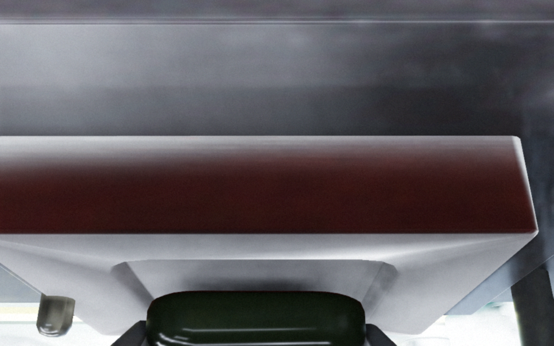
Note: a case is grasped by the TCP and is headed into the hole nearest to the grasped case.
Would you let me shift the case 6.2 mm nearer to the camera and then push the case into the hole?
Yes. It's already straight, so go ahead.

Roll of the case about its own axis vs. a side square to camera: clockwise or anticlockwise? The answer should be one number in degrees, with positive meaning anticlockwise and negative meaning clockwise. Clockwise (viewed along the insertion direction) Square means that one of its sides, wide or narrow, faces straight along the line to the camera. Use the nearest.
2

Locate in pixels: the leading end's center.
[258, 315]

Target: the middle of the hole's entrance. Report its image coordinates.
[257, 299]

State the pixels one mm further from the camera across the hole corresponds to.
1.2

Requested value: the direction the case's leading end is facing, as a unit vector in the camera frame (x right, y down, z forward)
[0.00, -0.91, 0.42]

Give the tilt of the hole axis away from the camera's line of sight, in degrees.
77

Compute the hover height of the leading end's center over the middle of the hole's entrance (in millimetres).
1.6

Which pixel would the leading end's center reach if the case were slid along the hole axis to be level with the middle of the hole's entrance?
[258, 307]

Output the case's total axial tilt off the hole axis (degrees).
1
